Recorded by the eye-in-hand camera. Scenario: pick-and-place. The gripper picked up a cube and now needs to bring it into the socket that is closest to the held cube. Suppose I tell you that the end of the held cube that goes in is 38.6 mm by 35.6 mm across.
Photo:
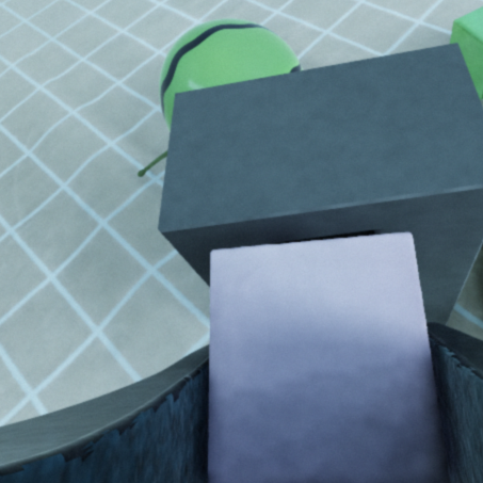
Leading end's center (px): (316, 264)
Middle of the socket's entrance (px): (317, 273)
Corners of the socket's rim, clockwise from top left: (231, 248), (386, 228), (384, 292), (268, 305)
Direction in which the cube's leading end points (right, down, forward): [-0.05, -0.94, 0.34]
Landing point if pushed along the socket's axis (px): (313, 227)
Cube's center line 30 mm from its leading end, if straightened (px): (330, 414)
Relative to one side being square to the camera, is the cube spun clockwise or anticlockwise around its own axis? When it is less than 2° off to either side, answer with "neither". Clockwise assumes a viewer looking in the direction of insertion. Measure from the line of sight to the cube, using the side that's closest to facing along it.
Anticlockwise
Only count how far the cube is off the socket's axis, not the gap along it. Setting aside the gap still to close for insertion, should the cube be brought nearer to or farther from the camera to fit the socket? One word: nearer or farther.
farther
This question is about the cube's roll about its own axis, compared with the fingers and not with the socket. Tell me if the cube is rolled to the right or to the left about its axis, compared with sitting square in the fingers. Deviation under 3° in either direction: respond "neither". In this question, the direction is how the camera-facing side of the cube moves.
neither
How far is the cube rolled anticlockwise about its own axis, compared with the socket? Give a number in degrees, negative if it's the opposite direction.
-2
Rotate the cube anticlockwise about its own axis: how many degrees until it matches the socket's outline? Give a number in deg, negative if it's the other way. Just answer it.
2
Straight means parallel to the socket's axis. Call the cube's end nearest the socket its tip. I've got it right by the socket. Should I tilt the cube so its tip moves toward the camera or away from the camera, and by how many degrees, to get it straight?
Tip away from the camera, 10°
